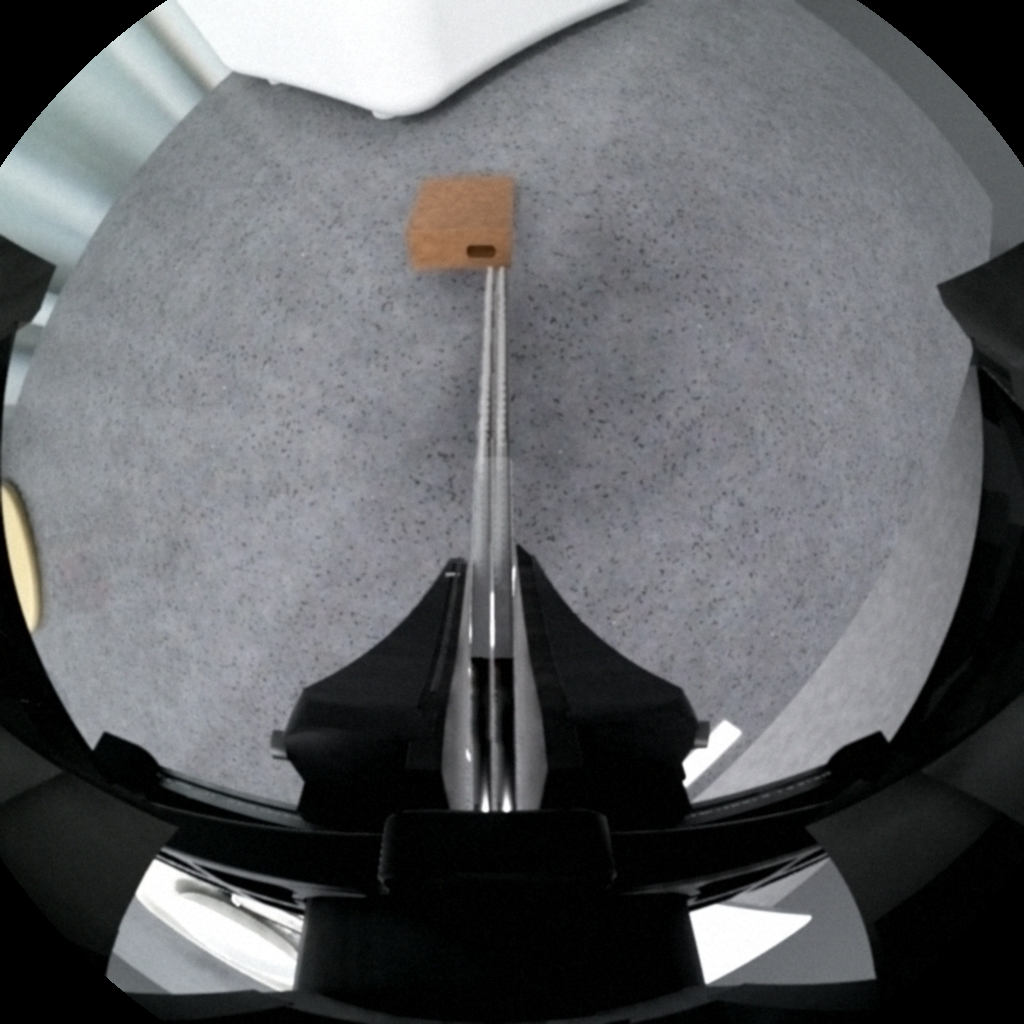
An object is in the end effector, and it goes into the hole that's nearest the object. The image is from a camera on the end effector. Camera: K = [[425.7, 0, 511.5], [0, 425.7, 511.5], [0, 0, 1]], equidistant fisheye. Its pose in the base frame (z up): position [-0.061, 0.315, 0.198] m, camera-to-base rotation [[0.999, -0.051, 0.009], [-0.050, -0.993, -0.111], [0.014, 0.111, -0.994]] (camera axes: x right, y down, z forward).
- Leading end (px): (496, 269)
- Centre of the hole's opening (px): (481, 251)
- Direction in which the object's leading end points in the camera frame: [0.00, -0.98, 0.18]
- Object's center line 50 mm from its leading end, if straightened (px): (491, 368)
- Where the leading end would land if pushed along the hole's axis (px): (497, 251)
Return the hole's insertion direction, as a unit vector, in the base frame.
[0.06, 0.90, -0.43]
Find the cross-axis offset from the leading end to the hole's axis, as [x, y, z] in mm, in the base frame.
[-6.7, 0.4, -0.1]
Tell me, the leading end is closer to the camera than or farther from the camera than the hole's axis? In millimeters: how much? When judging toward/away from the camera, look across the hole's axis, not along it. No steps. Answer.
Closer, 1 mm
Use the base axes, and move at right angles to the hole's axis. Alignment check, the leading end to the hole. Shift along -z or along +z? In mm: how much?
0 mm
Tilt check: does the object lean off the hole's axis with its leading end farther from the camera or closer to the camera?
Closer
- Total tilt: 9 degrees
